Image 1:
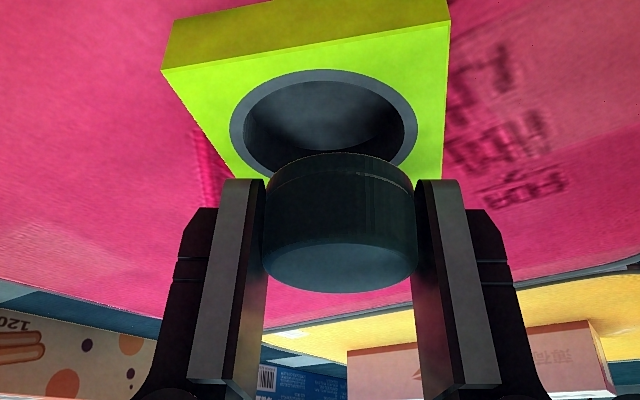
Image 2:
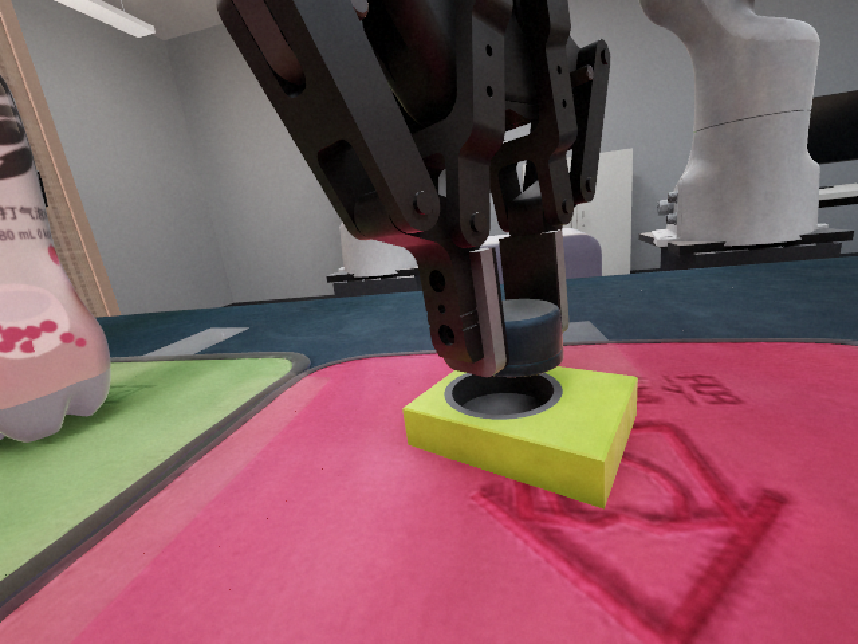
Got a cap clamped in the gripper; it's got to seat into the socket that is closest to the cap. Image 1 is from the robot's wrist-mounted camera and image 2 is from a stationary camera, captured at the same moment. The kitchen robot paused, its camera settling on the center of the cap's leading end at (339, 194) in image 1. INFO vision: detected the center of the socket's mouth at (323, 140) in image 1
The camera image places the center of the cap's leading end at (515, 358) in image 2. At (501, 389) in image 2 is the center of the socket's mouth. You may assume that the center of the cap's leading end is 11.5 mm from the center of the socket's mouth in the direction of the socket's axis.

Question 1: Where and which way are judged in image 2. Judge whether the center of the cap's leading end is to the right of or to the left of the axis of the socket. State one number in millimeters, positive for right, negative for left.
5.5

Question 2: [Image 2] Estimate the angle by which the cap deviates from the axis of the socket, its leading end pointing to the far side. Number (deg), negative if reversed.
0
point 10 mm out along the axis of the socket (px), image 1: (323, 178)
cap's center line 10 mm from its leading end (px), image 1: (339, 236)
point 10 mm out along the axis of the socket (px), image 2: (499, 363)
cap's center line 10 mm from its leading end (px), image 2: (513, 330)
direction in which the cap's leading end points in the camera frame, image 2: [0.13, 0.95, 0.27]
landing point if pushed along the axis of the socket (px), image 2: (517, 388)
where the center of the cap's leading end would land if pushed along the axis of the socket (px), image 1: (338, 152)
